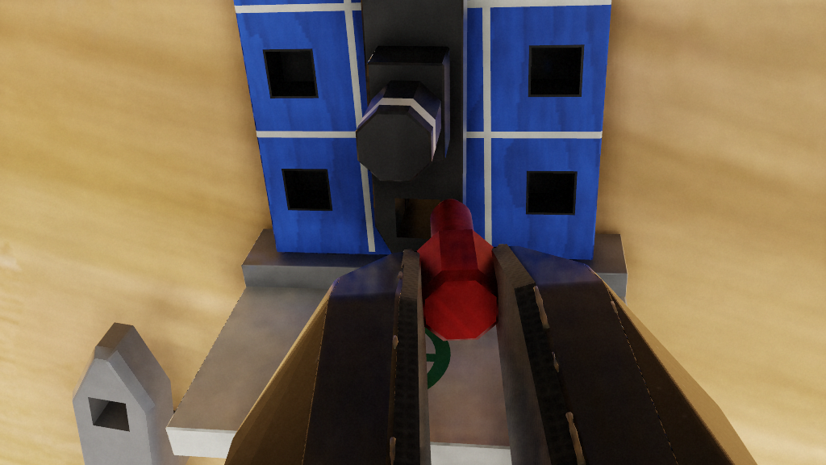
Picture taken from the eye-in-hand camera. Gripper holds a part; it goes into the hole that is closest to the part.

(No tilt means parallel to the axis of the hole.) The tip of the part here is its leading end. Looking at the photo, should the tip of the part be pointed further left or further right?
It should be pointed further right.

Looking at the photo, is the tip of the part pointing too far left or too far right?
It's pointing too far left.

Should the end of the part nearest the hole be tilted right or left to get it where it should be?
right

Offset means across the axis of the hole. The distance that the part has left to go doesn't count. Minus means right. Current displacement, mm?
-4.7 mm

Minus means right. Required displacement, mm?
4.7 mm

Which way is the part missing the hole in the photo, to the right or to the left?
It's missing it to the right.

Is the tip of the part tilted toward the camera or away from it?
away

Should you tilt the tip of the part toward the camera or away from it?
toward

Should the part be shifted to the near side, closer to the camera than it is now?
No
